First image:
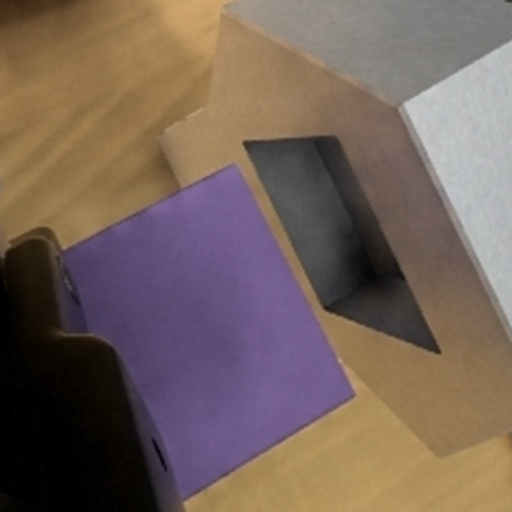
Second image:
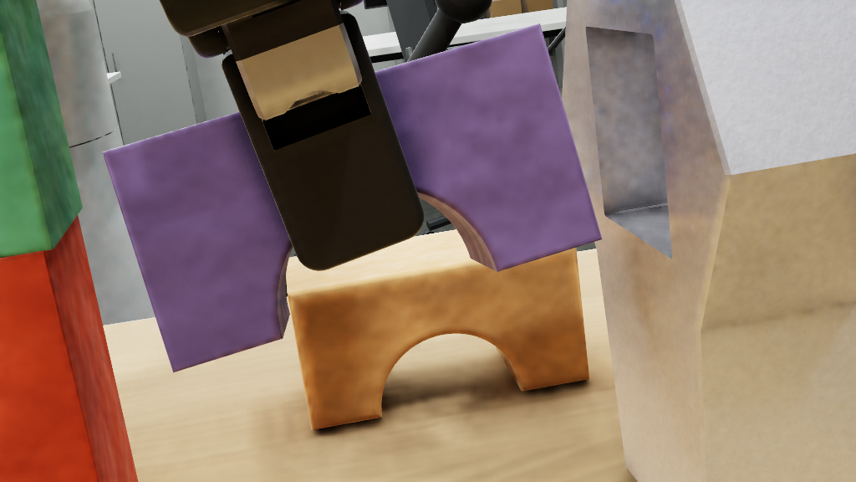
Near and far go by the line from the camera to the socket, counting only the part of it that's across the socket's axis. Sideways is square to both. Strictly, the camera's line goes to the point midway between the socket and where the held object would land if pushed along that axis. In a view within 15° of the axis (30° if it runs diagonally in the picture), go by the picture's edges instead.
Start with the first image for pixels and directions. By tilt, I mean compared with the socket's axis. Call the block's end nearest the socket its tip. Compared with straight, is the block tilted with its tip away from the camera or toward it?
It's tilted with its tip toward the camera.

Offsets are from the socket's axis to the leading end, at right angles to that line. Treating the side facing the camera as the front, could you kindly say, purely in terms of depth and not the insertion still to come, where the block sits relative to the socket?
In front of it

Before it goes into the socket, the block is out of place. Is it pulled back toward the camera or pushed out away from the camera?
Pulled back

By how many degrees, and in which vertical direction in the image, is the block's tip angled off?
3° down

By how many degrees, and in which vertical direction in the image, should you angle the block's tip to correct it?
3° up

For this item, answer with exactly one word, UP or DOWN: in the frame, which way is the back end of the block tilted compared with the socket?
UP
